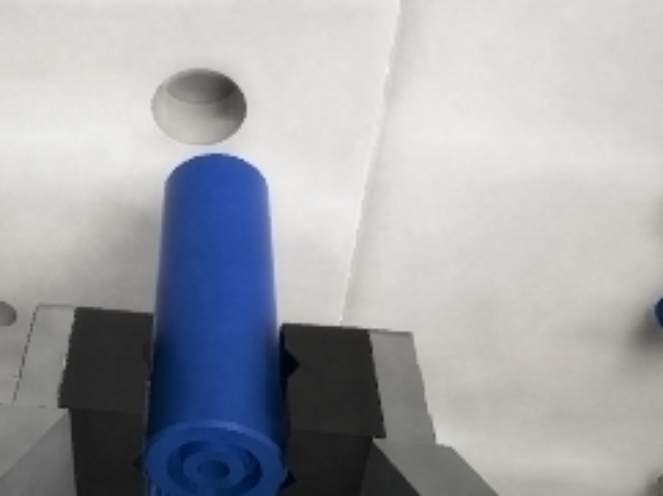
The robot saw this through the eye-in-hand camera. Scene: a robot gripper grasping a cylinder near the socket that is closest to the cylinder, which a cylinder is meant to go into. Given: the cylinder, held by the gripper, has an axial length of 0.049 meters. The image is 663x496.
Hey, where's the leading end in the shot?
x=215, y=193
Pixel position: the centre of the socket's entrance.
x=198, y=109
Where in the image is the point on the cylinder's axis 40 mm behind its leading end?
x=213, y=402
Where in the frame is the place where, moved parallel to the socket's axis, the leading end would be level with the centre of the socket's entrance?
x=217, y=97
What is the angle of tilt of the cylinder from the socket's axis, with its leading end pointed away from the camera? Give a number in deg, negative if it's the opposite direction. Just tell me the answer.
1.3
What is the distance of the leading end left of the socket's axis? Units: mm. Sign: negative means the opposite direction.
-3
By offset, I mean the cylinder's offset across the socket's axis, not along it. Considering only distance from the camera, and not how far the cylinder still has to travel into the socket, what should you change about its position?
Move it farther from the camera
